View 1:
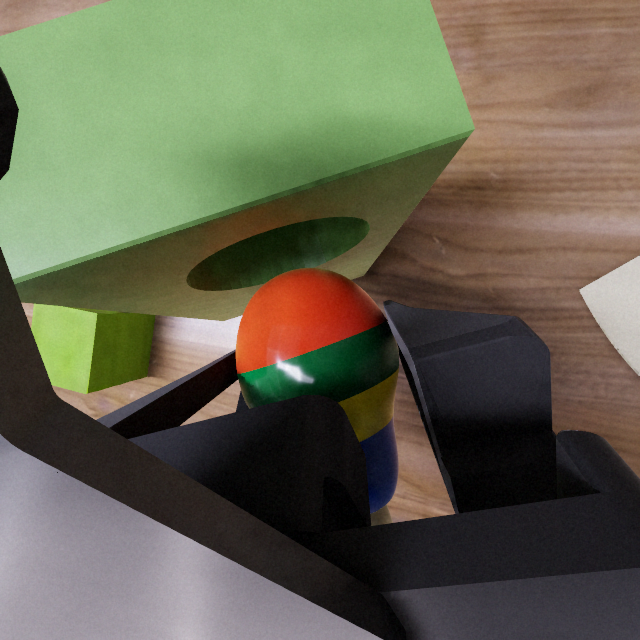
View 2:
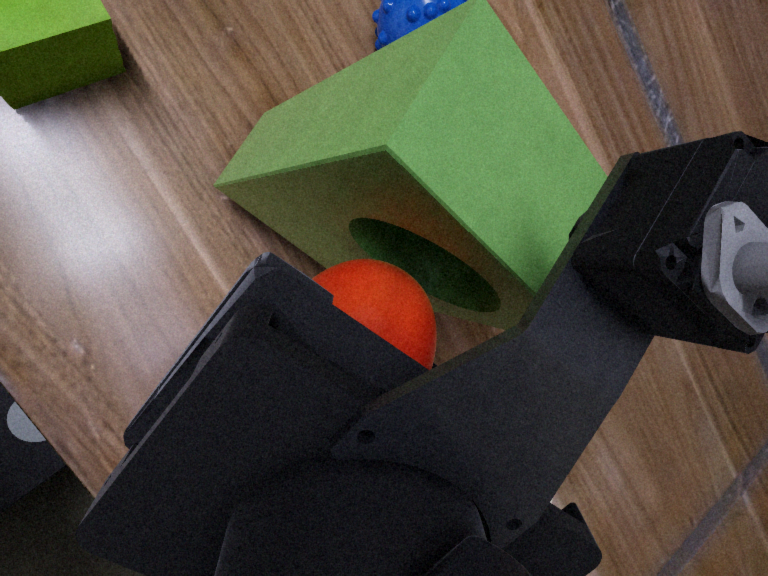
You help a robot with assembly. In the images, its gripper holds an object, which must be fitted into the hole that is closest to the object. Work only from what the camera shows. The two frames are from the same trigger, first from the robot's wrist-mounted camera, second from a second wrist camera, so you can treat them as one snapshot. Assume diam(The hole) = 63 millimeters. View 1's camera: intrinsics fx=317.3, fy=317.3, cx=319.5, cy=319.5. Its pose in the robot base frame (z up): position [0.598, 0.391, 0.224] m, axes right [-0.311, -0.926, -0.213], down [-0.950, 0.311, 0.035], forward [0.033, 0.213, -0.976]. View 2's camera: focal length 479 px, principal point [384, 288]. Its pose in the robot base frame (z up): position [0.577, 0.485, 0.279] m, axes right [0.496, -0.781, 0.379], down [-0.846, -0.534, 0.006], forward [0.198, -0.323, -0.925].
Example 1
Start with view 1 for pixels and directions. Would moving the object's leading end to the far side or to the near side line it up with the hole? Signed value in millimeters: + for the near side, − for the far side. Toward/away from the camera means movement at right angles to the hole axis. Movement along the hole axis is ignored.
13.0
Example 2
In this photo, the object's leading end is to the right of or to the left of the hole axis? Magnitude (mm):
right, 0.7 mm
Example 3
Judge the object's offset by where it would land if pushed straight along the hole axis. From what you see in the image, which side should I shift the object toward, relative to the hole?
The left
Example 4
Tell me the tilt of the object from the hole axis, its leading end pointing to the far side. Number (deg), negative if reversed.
-1
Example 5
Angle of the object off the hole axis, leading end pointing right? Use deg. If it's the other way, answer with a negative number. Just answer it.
-1
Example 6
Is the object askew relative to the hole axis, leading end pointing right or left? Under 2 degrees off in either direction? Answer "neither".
neither
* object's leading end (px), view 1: [288, 273]
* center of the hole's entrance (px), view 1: [281, 260]
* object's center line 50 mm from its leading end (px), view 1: [330, 396]
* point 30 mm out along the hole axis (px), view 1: [308, 343]
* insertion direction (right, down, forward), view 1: [-0.31, -0.95, 0.03]
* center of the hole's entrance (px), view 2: [421, 268]
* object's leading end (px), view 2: [399, 270]
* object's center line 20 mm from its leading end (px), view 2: [373, 314]
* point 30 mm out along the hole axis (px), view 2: [381, 338]
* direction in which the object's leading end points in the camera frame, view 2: [0.49, -0.85, 0.18]
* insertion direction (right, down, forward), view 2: [0.50, -0.85, 0.20]
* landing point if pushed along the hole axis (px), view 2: [401, 265]
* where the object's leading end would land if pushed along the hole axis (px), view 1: [286, 267]
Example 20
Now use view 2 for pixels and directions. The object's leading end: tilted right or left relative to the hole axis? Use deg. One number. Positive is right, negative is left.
0
